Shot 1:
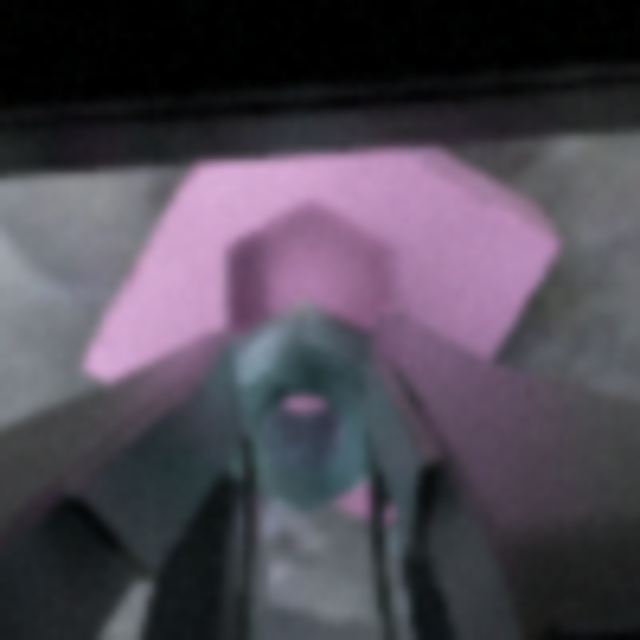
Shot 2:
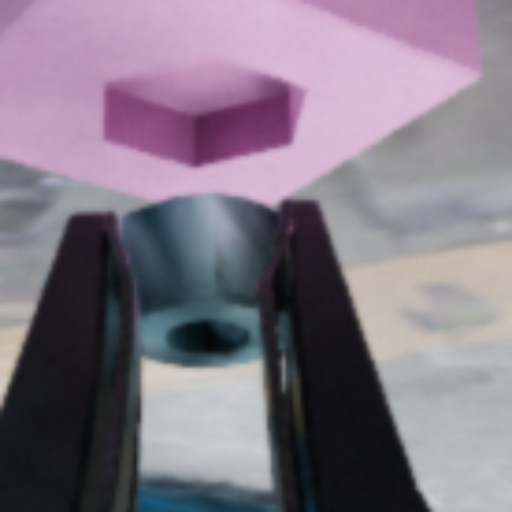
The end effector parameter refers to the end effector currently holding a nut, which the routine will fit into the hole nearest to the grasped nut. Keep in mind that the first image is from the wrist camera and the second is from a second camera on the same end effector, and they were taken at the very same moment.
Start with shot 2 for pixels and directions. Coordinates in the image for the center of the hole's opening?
[202, 115]
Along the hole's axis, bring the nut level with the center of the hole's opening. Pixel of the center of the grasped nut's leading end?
[206, 99]
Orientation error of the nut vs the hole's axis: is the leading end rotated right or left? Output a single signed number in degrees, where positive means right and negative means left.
-1
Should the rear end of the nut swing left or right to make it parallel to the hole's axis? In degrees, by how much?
Left, 1 deg
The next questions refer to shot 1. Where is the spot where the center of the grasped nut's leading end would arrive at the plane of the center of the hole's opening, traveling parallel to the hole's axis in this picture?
[306, 320]
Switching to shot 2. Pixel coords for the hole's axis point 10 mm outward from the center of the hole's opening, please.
[202, 202]
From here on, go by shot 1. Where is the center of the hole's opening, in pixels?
[308, 294]
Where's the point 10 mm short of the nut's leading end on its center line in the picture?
[303, 428]
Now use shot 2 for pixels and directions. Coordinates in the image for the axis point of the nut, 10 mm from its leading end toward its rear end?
[207, 327]
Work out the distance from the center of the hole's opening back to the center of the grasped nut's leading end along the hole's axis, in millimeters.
14.6 mm
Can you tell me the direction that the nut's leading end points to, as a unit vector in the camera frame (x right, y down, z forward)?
[-0.04, -0.86, 0.51]
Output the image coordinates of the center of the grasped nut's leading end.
[206, 231]
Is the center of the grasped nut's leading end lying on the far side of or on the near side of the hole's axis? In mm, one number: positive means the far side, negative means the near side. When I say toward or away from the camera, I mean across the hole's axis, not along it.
-3.2
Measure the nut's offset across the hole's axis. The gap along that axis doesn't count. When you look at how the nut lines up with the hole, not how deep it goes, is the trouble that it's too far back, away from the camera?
No
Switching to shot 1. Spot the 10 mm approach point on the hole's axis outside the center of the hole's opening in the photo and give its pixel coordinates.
[307, 329]
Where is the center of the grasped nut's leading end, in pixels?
[305, 376]
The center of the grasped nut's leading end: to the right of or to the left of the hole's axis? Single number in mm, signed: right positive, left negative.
-0.1
